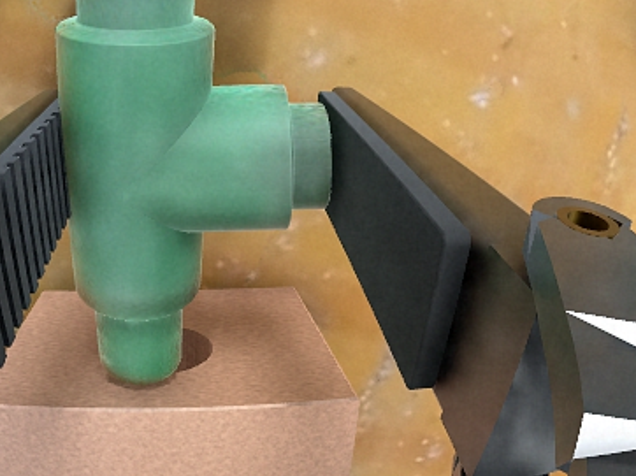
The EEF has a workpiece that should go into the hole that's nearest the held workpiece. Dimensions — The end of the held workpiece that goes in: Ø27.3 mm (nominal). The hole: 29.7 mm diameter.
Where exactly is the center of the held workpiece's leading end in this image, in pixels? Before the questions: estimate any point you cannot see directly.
[140, 355]
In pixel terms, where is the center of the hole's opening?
[157, 348]
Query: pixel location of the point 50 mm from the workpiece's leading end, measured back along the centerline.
[132, 173]
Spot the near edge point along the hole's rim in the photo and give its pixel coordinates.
[160, 374]
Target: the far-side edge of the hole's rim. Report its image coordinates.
[156, 325]
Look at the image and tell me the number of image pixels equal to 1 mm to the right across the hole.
3.7
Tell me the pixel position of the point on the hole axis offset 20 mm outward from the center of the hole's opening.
[155, 279]
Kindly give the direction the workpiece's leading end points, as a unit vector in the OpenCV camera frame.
[-0.04, 0.86, 0.50]
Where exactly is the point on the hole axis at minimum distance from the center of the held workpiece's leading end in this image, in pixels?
[157, 329]
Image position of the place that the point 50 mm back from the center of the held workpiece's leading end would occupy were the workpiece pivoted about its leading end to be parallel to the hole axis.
[132, 149]
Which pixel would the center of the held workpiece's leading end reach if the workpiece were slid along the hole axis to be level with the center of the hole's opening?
[141, 375]
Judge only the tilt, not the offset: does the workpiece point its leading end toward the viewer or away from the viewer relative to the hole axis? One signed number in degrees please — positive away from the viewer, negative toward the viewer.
20
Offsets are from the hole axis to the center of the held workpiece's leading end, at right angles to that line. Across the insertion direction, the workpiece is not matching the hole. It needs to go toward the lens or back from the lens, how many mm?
Back from the lens, 15 mm.
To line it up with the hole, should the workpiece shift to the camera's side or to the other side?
the other side
